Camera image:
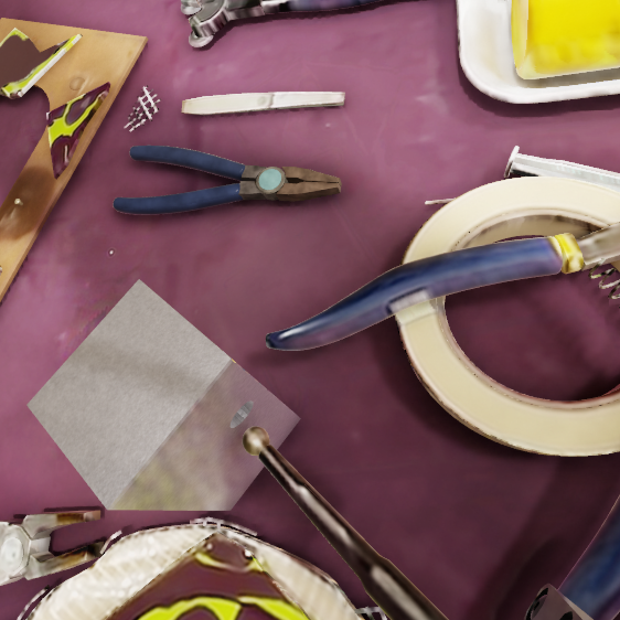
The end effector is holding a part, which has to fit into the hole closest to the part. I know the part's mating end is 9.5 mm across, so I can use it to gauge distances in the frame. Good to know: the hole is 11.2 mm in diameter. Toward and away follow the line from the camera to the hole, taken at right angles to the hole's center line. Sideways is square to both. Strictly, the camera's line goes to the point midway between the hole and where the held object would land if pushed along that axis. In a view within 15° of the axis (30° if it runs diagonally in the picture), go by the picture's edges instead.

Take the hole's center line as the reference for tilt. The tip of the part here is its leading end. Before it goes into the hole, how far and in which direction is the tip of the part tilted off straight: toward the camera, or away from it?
12.1° away from the camera
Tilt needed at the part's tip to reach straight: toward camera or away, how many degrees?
Toward, 12.1°
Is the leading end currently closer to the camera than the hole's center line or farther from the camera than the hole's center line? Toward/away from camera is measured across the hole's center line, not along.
farther
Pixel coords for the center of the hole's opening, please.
[241, 414]
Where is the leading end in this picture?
[247, 431]
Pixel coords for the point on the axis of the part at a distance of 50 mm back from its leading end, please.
[356, 548]
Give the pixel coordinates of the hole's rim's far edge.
[245, 418]
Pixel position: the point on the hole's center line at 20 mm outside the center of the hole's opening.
[286, 455]
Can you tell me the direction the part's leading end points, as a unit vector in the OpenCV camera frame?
[-0.61, -0.41, 0.68]
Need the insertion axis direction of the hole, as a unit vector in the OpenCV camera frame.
[-0.71, -0.49, 0.50]
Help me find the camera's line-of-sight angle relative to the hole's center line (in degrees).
72.0°
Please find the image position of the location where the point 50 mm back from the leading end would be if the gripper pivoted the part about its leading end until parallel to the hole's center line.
[366, 544]
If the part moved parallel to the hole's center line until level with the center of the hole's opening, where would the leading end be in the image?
[242, 427]
